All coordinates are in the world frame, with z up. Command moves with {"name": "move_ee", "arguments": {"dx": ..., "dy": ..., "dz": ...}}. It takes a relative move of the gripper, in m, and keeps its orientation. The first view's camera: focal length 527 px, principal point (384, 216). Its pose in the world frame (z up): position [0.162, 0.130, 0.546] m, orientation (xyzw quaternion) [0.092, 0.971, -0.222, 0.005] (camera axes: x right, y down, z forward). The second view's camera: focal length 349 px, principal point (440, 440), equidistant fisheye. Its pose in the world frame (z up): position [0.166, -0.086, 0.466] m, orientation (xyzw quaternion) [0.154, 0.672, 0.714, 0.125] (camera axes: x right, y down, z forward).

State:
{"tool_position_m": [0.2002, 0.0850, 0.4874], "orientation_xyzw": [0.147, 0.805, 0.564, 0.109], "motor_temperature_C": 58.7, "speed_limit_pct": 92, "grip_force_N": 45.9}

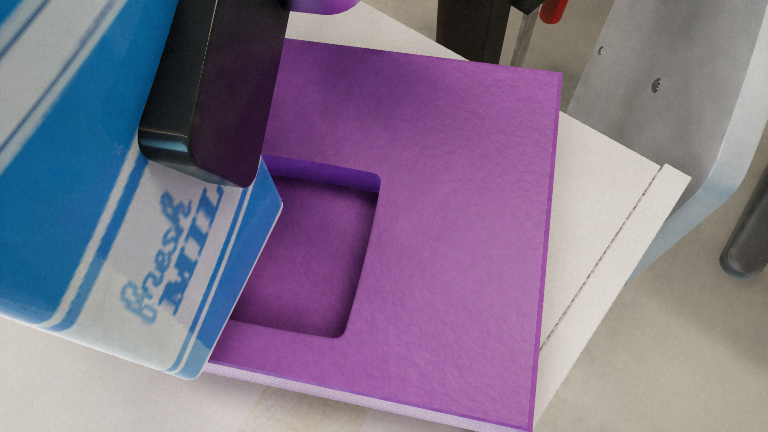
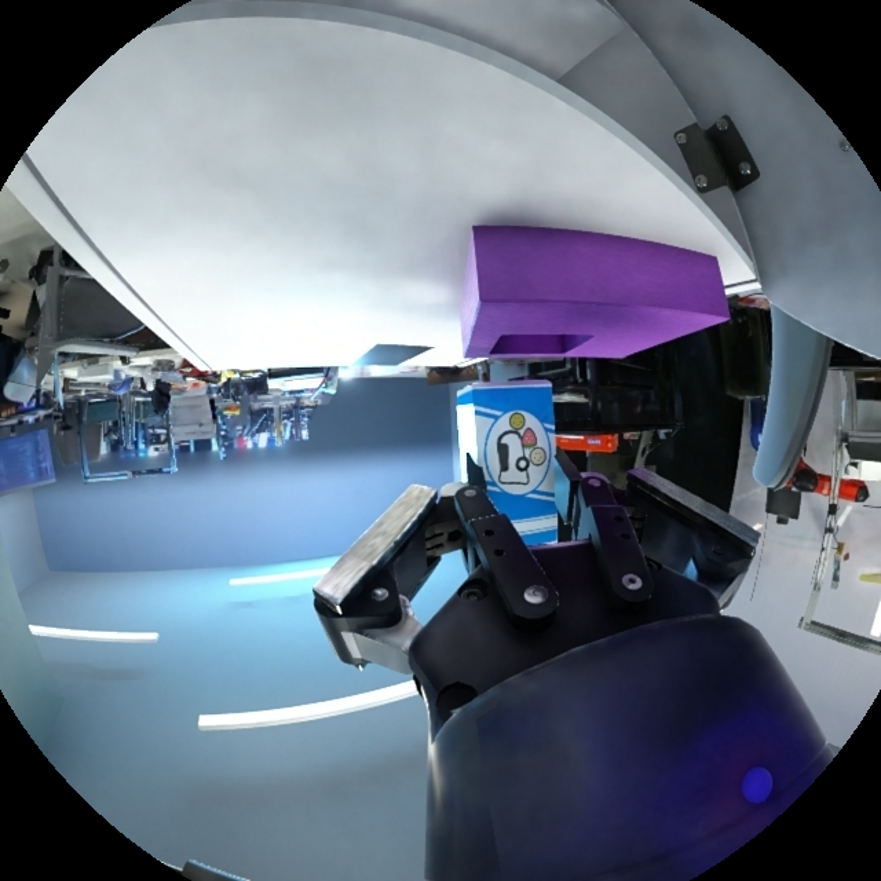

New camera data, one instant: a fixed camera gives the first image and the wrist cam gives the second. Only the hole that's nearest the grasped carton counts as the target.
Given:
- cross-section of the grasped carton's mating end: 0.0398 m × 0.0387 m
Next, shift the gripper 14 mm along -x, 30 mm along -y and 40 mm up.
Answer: {"name": "move_ee", "arguments": {"dx": -0.0140, "dy": -0.0300, "dz": 0.0400}}
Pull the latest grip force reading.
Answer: 45.9 N
